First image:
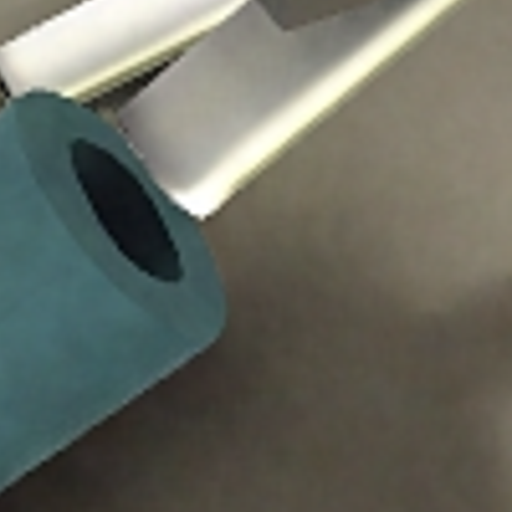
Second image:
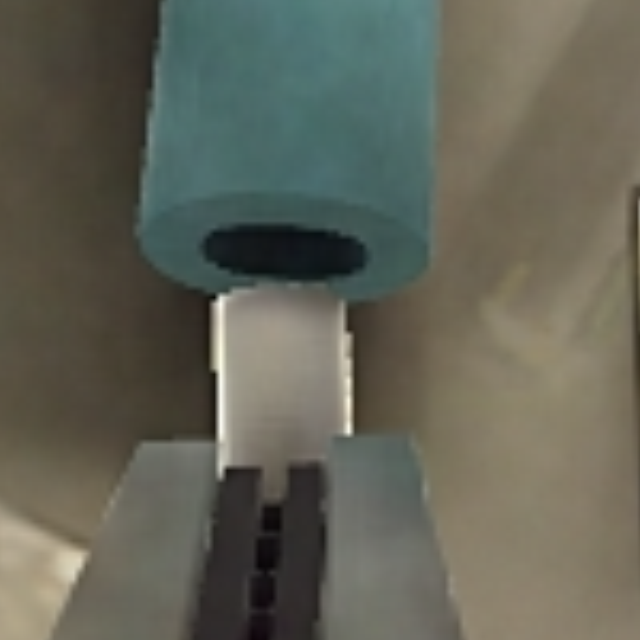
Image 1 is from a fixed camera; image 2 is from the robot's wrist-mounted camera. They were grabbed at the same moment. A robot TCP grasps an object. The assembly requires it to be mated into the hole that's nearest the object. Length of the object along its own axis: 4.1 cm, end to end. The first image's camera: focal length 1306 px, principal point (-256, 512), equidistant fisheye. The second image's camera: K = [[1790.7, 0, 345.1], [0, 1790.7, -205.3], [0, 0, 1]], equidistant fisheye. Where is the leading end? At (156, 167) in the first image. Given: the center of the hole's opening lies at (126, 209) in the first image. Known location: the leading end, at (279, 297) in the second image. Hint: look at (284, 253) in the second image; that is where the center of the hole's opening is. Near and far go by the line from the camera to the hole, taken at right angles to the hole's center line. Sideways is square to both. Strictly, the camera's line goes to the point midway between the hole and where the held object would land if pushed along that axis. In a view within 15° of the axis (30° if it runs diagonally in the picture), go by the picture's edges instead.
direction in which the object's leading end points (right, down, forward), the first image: [-0.63, 0.53, 0.56]
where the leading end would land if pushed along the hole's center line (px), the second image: (283, 243)
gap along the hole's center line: 4 mm
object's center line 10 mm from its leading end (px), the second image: (285, 458)
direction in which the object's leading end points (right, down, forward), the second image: [-0.05, -0.85, 0.52]
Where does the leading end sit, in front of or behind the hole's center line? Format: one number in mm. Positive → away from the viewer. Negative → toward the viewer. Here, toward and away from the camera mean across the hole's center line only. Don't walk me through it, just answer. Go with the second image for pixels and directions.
-2
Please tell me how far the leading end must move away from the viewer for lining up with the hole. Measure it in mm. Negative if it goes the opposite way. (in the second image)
2
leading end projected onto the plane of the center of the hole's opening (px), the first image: (112, 203)
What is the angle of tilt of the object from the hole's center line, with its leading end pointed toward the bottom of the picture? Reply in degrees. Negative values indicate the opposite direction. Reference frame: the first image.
1
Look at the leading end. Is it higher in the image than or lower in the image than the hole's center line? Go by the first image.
higher
